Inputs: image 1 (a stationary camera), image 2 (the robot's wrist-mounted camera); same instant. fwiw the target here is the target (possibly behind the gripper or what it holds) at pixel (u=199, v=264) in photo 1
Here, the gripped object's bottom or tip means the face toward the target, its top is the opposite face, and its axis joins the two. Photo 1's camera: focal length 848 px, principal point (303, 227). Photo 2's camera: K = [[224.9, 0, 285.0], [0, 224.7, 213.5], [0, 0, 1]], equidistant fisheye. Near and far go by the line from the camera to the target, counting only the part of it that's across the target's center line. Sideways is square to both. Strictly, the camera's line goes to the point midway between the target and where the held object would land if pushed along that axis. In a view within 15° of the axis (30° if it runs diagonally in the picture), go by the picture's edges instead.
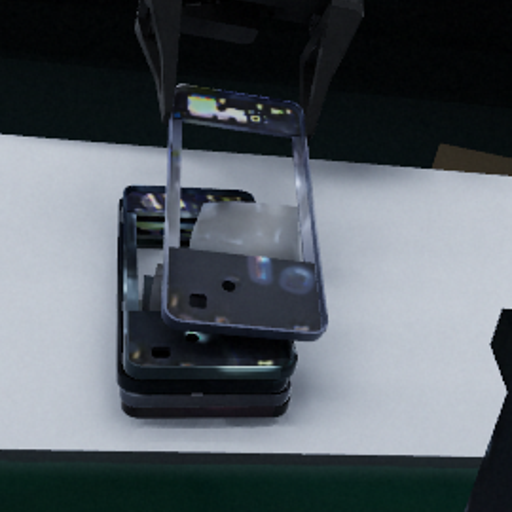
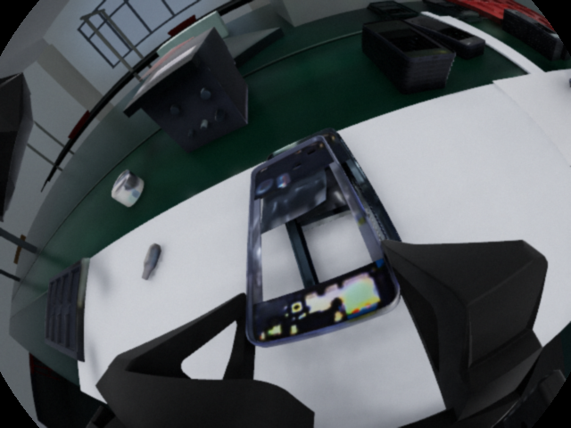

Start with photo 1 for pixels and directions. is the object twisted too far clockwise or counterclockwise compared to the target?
clockwise
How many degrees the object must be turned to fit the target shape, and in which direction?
2.3° counterclockwise
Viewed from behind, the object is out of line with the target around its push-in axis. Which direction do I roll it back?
Counterclockwise
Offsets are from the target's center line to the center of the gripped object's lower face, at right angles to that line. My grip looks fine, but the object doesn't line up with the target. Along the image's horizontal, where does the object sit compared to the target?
To the right of it.
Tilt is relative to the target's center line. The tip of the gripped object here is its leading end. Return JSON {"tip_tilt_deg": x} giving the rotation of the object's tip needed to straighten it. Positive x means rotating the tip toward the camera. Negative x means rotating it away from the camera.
{"tip_tilt_deg": 16.9}
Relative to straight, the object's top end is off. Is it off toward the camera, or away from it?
toward
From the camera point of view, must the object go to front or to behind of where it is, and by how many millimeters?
To front, 17.7 mm
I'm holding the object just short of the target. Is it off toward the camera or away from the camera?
It's off away from the camera.
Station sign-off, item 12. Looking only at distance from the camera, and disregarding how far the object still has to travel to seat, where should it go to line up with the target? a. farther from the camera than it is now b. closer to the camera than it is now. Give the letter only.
b
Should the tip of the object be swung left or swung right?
It should be swung right.
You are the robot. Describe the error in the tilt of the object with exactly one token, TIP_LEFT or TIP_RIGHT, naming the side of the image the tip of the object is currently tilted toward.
TIP_LEFT
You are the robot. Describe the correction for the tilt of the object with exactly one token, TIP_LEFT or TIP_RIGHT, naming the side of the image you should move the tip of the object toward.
TIP_RIGHT
